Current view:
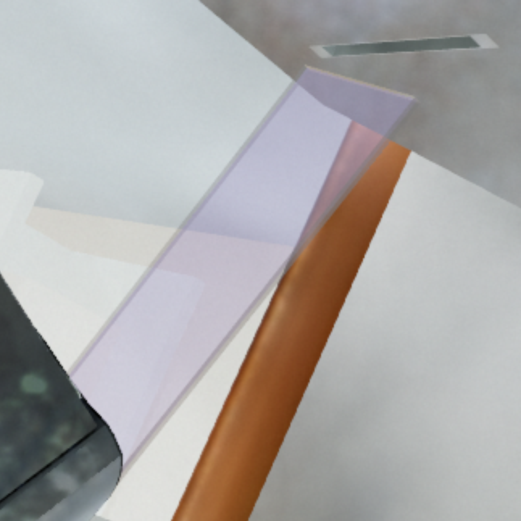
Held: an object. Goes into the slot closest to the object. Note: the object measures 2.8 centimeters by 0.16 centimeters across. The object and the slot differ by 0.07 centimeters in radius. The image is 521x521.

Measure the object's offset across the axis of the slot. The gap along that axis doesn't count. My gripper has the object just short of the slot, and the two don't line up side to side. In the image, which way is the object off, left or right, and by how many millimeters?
Left, 2.9 mm

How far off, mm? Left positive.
2.9 mm

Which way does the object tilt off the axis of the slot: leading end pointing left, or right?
right

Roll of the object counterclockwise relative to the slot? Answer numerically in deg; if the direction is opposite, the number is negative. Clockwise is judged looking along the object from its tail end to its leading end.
1.0

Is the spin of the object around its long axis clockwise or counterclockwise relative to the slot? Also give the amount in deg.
1.0° counterclockwise

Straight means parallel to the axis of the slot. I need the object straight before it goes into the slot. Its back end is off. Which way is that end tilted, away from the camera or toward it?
Away from the camera.
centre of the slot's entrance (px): (395, 46)
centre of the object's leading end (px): (358, 82)
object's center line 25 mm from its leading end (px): (258, 210)
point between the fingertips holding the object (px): (20, 516)
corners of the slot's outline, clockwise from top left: (321, 46), (470, 35), (481, 47), (332, 56)
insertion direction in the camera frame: [0.43, -0.90, 0.05]
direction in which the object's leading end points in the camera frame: [0.61, -0.79, -0.11]
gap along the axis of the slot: 7.4 mm
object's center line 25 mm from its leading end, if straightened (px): (292, 225)
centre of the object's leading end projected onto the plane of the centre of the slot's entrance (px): (377, 40)
